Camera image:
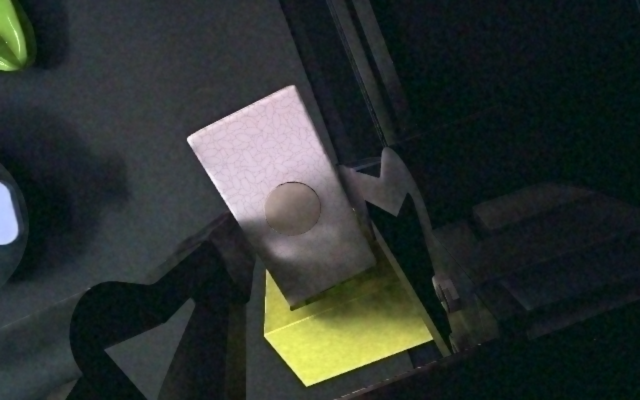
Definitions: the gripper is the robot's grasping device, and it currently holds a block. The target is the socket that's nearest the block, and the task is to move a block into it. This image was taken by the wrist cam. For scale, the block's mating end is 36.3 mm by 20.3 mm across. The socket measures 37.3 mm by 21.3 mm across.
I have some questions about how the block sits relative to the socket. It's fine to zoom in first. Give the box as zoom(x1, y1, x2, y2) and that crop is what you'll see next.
zoom(160, 50, 500, 390)
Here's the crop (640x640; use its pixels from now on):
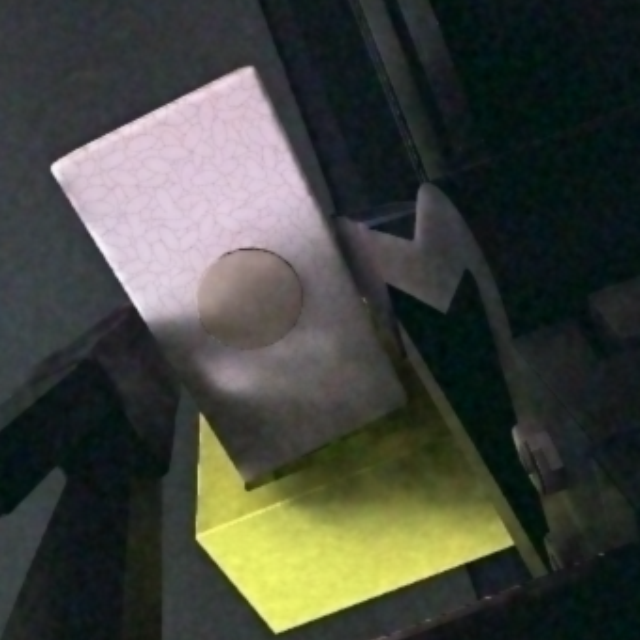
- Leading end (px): (318, 418)
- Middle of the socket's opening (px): (320, 423)
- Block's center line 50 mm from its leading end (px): (208, 211)
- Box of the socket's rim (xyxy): [241, 361, 413, 492]
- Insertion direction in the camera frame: [0.39, 0.78, 0.49]
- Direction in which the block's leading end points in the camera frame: [0.42, 0.84, 0.35]
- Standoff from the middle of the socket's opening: 3.3 mm
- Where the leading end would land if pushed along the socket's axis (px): (324, 429)
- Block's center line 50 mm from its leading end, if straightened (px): (208, 224)

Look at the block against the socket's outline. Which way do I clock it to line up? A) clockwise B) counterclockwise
A

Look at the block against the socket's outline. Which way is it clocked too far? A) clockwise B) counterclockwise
B

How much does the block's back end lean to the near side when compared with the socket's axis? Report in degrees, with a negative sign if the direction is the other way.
-9

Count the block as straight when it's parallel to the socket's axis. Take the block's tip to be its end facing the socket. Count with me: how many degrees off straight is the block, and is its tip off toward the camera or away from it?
9 degrees, toward the camera.

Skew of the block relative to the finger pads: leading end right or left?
Right

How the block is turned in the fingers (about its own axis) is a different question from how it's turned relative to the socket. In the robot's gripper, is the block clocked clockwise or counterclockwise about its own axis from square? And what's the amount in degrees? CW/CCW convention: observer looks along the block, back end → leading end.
Counterclockwise, 5 degrees

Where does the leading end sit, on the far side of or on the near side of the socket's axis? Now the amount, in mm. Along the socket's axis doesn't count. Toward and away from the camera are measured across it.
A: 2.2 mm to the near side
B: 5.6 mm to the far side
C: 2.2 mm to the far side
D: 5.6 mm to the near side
A

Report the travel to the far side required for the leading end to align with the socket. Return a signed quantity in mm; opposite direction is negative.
2.2
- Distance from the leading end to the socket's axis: 2.2 mm
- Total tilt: 9 degrees
